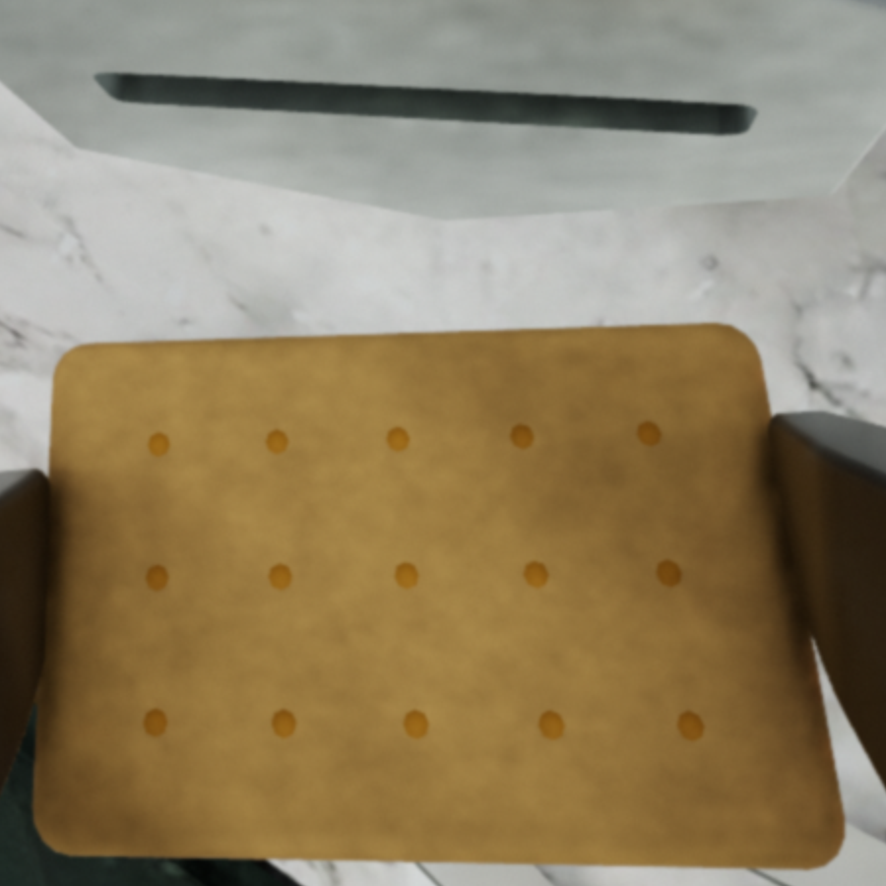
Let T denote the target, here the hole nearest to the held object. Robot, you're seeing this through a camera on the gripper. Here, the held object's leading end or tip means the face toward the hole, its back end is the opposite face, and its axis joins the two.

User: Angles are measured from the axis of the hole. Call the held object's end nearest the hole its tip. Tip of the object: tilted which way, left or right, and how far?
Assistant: 7° to the left
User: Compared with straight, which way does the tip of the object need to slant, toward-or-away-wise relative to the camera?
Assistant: Toward the camera
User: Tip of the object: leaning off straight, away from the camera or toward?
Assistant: Away
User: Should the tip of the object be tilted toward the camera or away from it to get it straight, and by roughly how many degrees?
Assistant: Toward the camera, 5°
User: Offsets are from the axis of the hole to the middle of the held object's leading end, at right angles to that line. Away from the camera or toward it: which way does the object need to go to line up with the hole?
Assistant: away
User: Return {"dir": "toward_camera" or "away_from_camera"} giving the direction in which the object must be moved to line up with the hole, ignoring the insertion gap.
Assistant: {"dir": "away_from_camera"}
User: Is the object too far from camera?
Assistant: No
